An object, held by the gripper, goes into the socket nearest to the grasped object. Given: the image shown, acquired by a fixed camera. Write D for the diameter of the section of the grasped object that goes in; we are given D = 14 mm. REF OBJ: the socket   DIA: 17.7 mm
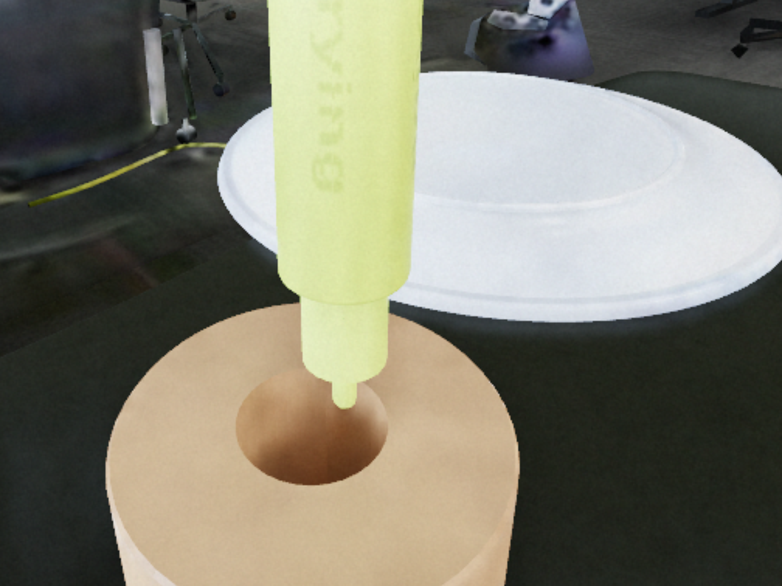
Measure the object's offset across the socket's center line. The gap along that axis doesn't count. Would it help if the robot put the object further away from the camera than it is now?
No

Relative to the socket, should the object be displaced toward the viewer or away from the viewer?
Toward the viewer

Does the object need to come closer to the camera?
Yes.

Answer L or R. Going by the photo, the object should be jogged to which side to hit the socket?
L

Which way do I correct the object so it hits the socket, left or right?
left

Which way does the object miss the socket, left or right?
right

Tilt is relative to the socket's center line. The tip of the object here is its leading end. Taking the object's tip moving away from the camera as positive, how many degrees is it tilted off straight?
-2.0°

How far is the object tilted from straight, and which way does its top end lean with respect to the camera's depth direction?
2.0 degrees, top end away from the camera
